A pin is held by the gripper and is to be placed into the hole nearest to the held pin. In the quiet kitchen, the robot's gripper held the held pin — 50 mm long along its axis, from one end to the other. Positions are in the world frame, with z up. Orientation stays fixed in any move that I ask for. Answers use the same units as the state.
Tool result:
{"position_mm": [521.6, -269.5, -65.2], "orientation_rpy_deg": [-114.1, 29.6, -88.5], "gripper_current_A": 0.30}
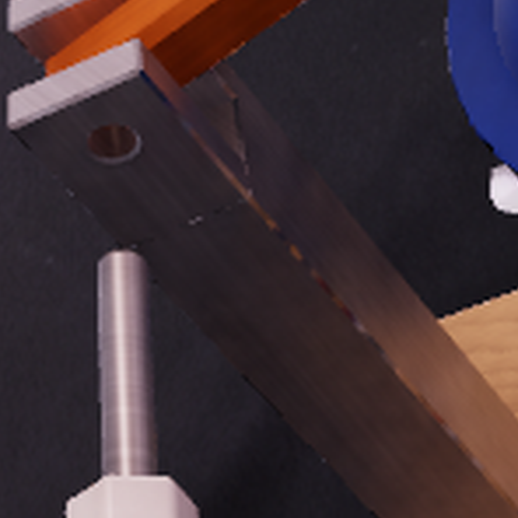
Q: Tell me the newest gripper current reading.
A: 0.30 A
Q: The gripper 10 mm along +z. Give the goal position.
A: [521.6, -269.5, -55.2]
